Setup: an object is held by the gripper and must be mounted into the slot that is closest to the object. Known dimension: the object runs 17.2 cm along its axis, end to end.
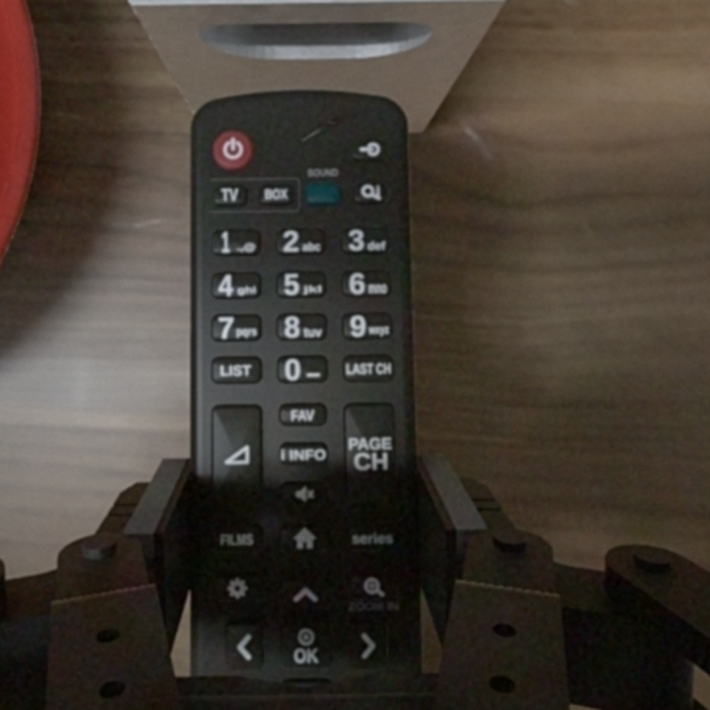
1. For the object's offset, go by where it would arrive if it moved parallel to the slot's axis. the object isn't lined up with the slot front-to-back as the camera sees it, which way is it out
back, away from the camera
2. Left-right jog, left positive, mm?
-3.5 mm
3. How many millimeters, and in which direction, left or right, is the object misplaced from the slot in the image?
3.5 mm, left
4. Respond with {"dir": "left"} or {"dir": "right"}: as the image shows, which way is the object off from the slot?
{"dir": "left"}
